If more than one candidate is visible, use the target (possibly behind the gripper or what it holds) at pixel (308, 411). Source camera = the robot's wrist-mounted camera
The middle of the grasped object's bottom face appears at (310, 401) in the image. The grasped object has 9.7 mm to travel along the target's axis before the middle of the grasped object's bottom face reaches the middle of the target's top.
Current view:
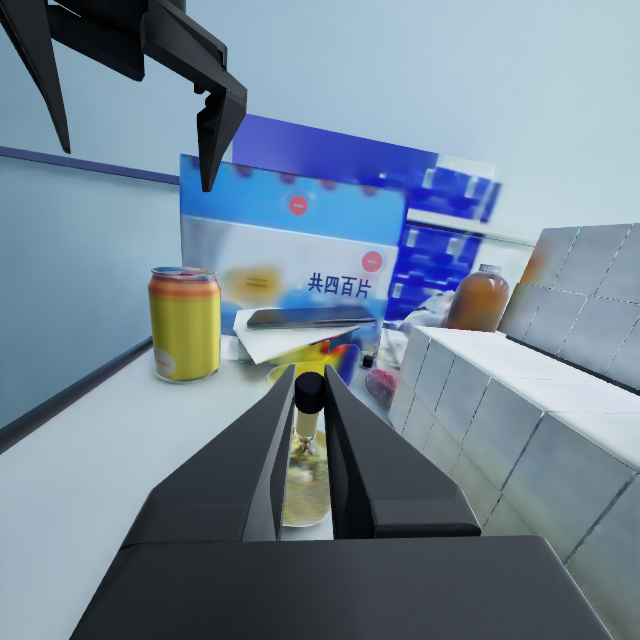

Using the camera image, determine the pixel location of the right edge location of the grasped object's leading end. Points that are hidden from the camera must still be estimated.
(325, 403)
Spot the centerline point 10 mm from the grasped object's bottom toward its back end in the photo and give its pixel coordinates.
(310, 387)
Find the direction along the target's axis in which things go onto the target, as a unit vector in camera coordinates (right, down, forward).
[-0.14, 0.94, 0.30]
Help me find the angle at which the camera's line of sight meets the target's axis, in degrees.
51
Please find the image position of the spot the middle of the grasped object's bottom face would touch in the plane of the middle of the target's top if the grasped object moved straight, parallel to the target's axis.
(307, 417)
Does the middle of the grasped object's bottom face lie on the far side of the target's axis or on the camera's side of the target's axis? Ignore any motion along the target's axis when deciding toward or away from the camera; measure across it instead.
camera's side
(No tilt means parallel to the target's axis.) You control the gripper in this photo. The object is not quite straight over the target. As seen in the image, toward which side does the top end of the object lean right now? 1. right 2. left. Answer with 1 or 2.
2
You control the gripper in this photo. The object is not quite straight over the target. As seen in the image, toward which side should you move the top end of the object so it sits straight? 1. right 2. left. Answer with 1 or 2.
1
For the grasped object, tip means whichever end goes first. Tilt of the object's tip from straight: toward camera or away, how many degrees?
Away, 13°
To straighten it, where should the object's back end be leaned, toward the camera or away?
It should be leaned away from the camera.
